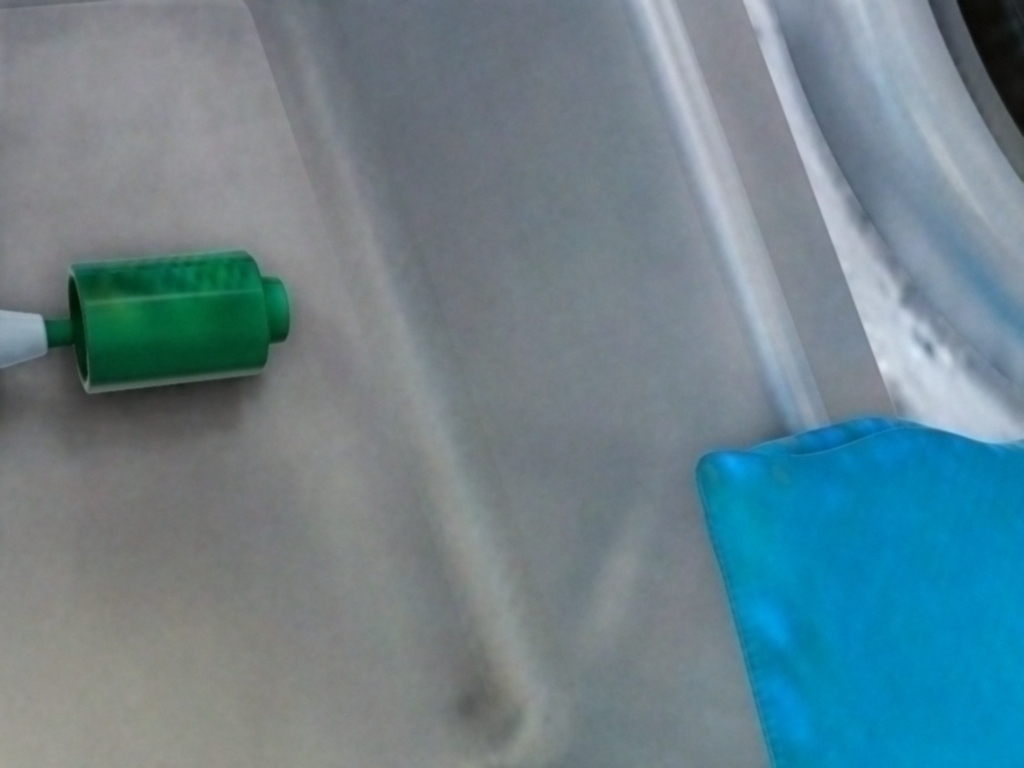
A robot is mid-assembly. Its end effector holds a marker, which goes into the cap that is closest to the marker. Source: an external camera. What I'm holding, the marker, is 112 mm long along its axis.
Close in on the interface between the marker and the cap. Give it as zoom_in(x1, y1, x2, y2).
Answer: zoom_in(0, 210, 230, 440)
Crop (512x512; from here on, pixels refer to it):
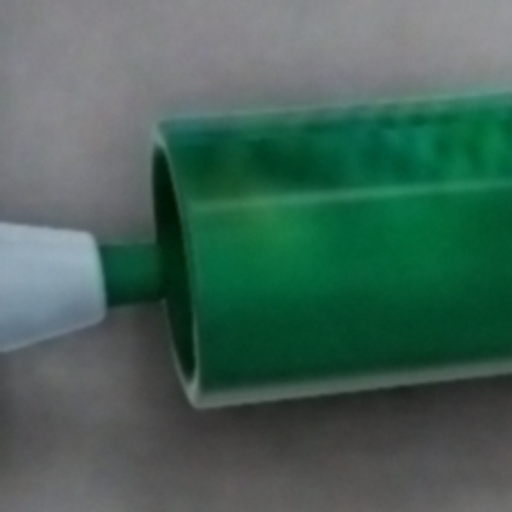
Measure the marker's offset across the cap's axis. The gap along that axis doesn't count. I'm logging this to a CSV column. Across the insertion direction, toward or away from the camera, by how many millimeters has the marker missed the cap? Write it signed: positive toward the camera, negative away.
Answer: 2.1
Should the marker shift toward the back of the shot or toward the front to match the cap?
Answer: Toward the back
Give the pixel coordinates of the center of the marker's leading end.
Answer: (165, 270)
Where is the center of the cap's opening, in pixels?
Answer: (172, 264)
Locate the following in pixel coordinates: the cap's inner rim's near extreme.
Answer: (186, 263)
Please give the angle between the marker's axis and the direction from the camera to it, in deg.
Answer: 84°
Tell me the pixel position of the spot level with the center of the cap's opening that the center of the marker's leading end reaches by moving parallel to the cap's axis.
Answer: (177, 269)
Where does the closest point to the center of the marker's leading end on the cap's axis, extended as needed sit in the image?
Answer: (160, 266)
